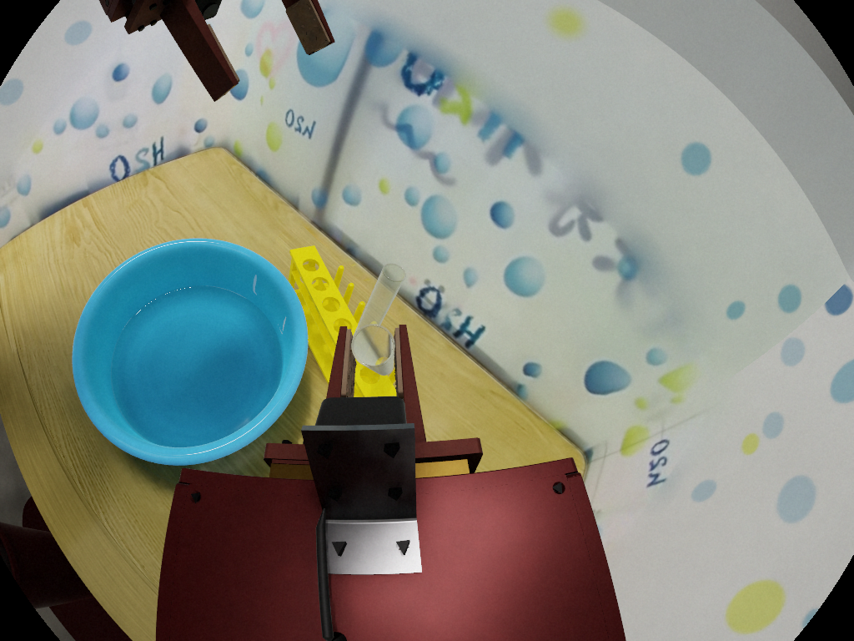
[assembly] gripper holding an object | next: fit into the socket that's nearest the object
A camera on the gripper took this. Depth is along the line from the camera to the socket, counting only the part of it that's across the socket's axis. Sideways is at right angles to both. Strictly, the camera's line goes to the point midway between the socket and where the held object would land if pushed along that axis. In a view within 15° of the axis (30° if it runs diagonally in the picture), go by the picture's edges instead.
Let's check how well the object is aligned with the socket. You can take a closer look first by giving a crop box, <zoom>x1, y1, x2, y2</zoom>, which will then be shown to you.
<zoom>340, 300, 440, 400</zoom>
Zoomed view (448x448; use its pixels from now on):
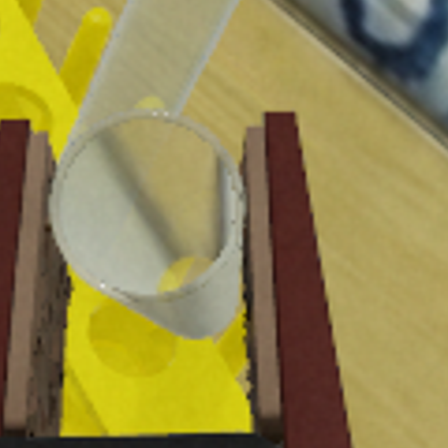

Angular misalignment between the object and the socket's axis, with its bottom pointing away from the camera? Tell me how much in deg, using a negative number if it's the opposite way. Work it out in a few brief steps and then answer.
Bottom at (195, 298)
50 mm back along its center line: (189, 286)
If it were straight, that would be at (268, 185)
The difference has a component of 105.7 px towards the camera
At about 4.0 px/mm, that's 105.7 / 4.0 = 26.4 mm
Its top leans asin(26.4 / 50) = 32° that way, so its bottom points away from the camera
So: 32

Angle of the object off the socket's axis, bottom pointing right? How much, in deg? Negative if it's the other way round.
3

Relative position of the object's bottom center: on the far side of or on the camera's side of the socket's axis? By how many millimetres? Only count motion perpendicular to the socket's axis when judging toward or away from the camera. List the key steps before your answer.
Bottom at (195, 298), socket at (132, 335)
Gap along the axis ≈ 9.6 mm
Pushed straight in, it lands at (183, 316)
Its miss has a component of 43.1 px away from the camera
Scale that way ≈ 3.61 px/mm
Offset = 43.1 / 3.61 = 11.9 mm
So: 11.9 mm to the far side
